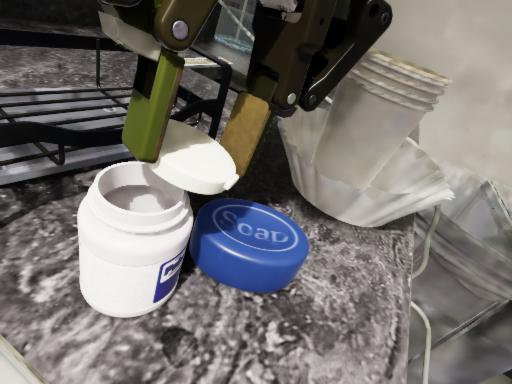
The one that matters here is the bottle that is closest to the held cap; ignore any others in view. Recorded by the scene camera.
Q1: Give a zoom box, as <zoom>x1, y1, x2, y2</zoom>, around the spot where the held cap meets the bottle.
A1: <zoom>10, 0, 310, 300</zoom>
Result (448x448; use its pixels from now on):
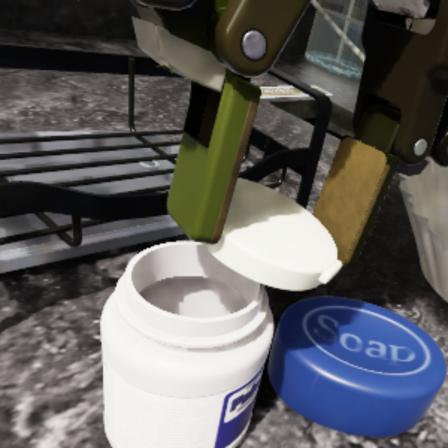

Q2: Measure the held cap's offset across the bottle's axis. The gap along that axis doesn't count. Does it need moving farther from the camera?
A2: No.
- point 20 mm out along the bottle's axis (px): [206, 216]
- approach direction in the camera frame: [-0.31, 0.78, 0.55]

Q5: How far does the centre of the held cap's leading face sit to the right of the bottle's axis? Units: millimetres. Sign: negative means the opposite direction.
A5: +15
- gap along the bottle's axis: 11 mm
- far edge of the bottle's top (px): [208, 242]
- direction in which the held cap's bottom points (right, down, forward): [-0.53, 0.73, 0.44]

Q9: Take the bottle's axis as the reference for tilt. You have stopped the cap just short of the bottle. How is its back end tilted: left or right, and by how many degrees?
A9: Right, 15°

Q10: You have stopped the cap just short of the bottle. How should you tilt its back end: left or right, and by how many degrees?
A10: Left, 15°
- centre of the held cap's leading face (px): [262, 240]
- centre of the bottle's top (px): [199, 277]
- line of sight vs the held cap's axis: 62°
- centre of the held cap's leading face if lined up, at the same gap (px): [203, 244]

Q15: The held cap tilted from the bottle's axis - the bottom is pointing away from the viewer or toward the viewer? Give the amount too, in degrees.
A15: toward, 1°
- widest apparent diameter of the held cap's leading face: 154 px
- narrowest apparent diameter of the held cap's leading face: 71 px
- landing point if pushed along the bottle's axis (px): [255, 271]
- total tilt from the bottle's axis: 15°
